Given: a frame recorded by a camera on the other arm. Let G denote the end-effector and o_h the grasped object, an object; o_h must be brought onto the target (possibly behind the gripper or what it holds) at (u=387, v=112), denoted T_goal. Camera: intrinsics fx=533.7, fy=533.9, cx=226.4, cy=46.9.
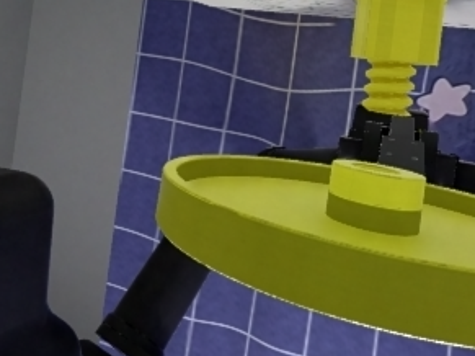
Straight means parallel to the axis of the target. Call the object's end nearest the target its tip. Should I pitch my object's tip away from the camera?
No.
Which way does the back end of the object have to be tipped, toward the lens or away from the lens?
Away from the lens
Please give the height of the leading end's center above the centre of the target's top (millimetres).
25.9 mm
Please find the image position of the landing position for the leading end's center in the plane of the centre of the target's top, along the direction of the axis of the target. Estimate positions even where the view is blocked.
(384, 112)
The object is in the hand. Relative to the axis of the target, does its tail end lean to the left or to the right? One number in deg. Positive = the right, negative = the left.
-0.7
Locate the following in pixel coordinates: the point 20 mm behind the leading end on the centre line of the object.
(372, 212)
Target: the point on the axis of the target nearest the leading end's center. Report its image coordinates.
(381, 168)
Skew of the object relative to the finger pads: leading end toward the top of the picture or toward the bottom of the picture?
Up
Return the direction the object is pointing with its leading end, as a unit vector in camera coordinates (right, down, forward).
[0.15, -0.99, 0.07]
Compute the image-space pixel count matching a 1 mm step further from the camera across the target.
0.1
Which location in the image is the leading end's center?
(378, 168)
